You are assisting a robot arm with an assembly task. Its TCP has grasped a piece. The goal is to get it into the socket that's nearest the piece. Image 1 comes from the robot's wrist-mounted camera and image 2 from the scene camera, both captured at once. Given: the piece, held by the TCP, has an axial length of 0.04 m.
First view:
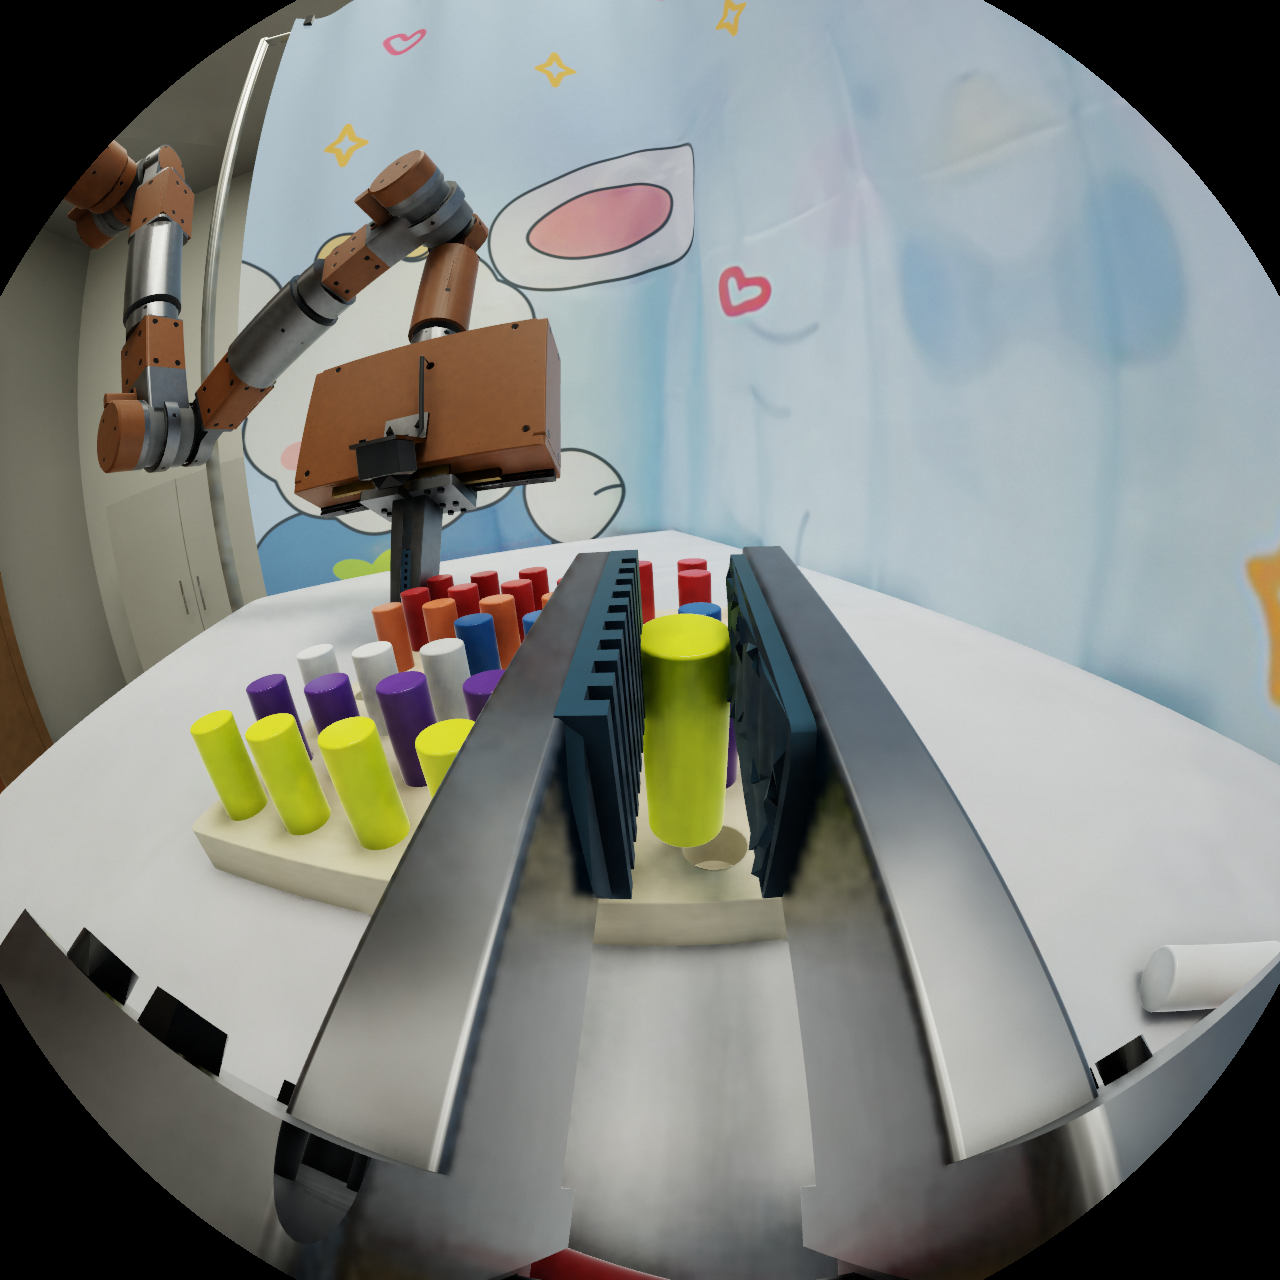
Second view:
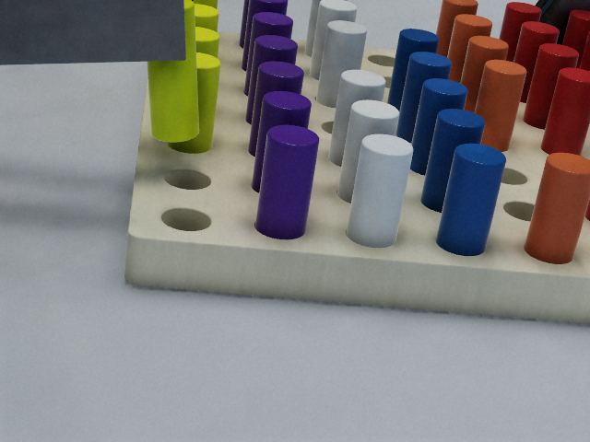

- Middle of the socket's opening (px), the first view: [714, 845]
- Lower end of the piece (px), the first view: [686, 820]
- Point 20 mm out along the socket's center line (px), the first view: [716, 770]
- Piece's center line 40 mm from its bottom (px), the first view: [683, 634]
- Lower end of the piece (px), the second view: [175, 133]
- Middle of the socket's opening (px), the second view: [187, 178]
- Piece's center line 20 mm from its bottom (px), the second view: [172, 70]
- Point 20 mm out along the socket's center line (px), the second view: [193, 117]
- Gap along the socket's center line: 12 mm
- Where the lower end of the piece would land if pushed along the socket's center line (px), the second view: [172, 169]
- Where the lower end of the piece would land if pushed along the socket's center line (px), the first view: [686, 862]
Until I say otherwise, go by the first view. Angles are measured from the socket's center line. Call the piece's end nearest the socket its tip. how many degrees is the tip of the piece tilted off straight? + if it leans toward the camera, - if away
-7°
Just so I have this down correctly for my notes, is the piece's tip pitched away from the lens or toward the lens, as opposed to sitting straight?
Away
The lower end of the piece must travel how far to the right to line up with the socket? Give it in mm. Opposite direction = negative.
6
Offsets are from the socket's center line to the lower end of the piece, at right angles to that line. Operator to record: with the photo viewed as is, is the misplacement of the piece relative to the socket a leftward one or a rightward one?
Leftward
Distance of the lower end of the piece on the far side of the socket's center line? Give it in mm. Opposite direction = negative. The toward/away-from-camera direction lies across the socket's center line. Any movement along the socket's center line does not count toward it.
-5
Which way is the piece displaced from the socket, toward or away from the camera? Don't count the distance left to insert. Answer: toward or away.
toward
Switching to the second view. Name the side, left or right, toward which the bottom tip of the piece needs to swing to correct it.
left
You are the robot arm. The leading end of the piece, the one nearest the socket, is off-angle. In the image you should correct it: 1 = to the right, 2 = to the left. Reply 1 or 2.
2
